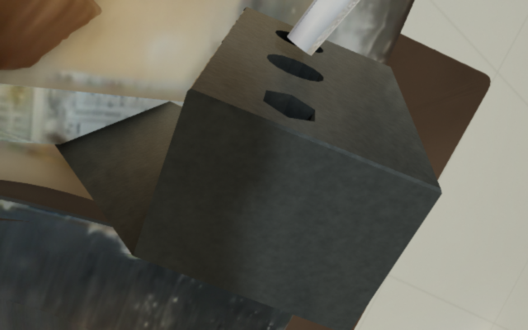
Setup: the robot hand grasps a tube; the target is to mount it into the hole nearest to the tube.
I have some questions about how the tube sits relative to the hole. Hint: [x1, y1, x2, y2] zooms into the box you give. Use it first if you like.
[230, 0, 360, 130]
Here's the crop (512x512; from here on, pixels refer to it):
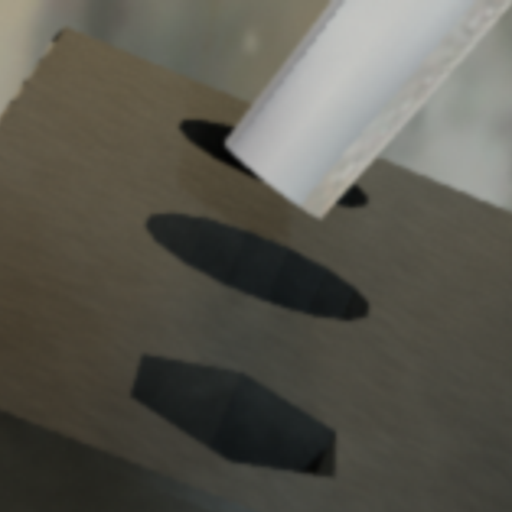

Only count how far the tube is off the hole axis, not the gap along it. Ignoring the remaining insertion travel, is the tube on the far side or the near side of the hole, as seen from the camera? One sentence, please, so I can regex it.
It is on the far side.

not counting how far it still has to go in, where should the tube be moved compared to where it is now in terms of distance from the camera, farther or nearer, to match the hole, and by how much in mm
nearer, 1.8 mm

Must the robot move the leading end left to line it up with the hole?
no

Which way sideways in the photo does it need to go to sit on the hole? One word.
right

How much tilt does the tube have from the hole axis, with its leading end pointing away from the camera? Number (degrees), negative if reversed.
-5

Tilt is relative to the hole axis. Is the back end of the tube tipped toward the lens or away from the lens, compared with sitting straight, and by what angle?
Away from the lens, 5°

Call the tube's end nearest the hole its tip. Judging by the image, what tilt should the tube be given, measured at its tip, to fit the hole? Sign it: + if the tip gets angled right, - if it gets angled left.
16°

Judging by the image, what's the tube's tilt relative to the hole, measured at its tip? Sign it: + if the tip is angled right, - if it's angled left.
-16°

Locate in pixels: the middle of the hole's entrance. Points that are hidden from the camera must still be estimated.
x=258, y=265

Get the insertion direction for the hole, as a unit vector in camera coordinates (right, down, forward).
[-0.36, 0.81, 0.47]

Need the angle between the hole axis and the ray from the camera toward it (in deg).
74 deg

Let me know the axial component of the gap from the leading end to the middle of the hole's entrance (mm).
3.8 mm

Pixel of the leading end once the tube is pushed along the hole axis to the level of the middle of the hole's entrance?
x=242, y=248

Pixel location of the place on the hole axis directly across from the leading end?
x=287, y=199
